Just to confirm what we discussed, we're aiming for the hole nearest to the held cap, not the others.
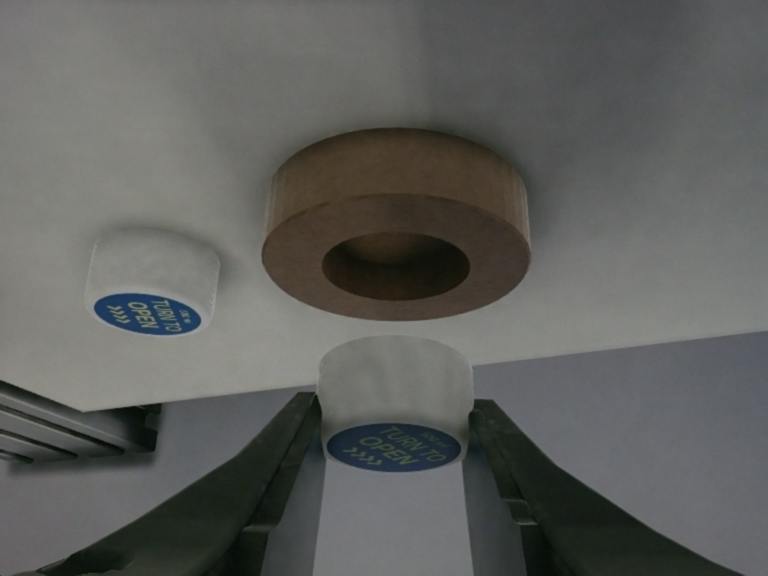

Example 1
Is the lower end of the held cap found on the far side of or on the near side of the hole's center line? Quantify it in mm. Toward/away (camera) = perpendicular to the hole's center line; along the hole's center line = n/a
near side, 0.2 mm

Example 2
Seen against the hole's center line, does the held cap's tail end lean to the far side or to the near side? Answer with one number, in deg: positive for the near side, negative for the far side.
7

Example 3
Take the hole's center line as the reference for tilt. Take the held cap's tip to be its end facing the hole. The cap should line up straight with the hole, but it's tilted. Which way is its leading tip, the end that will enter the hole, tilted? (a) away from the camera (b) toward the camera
a
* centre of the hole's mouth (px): [395, 269]
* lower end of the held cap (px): [395, 372]
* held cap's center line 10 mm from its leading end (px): [394, 419]
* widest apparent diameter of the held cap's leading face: 154 px
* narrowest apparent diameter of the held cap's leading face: 70 px
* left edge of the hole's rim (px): [321, 268]
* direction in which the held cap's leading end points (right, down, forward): [0.02, -0.84, 0.55]
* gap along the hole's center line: 22.8 mm
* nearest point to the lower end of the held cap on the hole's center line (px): [394, 372]
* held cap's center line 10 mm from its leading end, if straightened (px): [394, 421]
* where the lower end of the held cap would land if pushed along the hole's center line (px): [396, 269]
